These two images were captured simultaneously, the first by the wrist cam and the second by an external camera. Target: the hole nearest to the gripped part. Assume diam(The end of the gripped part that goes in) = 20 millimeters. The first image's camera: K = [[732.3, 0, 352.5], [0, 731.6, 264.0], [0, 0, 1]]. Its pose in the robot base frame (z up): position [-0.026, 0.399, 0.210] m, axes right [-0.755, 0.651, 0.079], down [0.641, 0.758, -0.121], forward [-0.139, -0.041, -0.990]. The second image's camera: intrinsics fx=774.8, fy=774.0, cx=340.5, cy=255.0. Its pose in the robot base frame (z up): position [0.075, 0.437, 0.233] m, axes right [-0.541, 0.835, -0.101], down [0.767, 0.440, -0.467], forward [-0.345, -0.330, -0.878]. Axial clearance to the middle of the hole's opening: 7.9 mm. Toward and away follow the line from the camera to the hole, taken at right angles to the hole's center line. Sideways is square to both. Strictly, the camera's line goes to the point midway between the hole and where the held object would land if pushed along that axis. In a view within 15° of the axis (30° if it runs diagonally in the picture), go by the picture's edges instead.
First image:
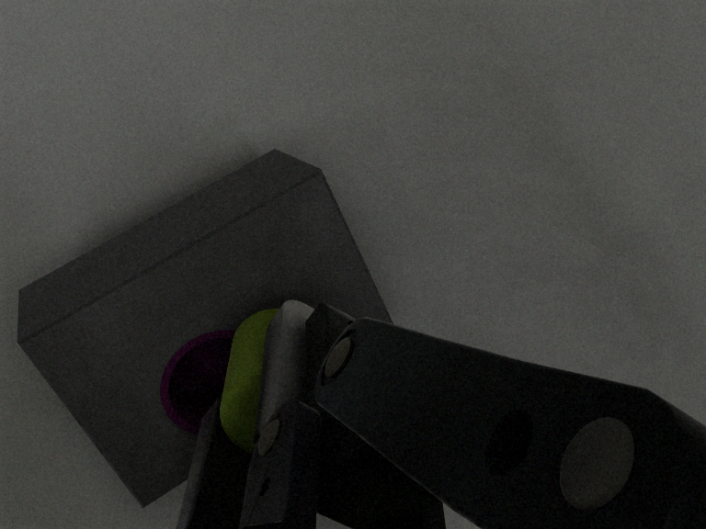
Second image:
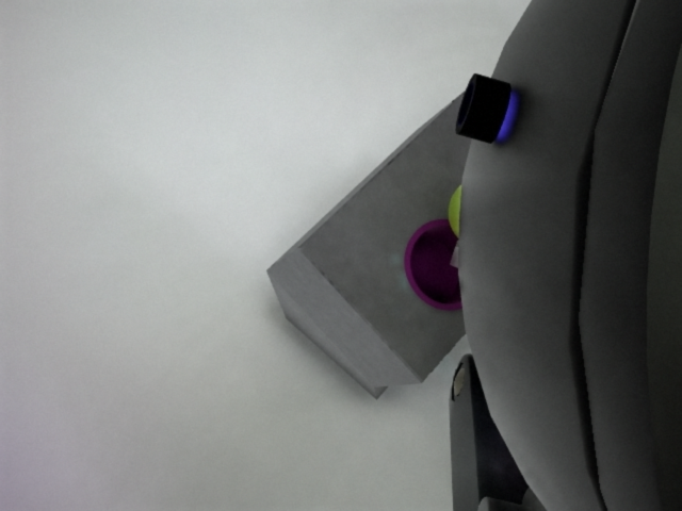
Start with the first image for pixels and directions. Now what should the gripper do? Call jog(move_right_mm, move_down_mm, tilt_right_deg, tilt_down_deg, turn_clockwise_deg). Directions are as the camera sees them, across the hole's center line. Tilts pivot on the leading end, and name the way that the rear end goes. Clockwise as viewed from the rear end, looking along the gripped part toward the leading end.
jog(-11.5, 9.6, 21, -9, 0)
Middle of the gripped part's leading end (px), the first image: (279, 348)
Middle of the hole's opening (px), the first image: (218, 383)
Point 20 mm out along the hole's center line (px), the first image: (242, 426)
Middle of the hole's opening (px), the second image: (447, 264)
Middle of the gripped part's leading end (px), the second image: (485, 212)
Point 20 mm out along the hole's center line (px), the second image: (484, 249)
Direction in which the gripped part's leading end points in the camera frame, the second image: [-0.03, -0.08, 1.00]
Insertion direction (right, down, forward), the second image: [-0.33, 0.19, 0.93]
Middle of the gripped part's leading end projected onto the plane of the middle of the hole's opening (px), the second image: (470, 219)
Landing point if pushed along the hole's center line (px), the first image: (268, 334)
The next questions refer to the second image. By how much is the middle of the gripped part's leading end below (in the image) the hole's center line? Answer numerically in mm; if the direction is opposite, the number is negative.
-9
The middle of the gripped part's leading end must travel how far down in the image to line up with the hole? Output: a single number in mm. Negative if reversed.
9
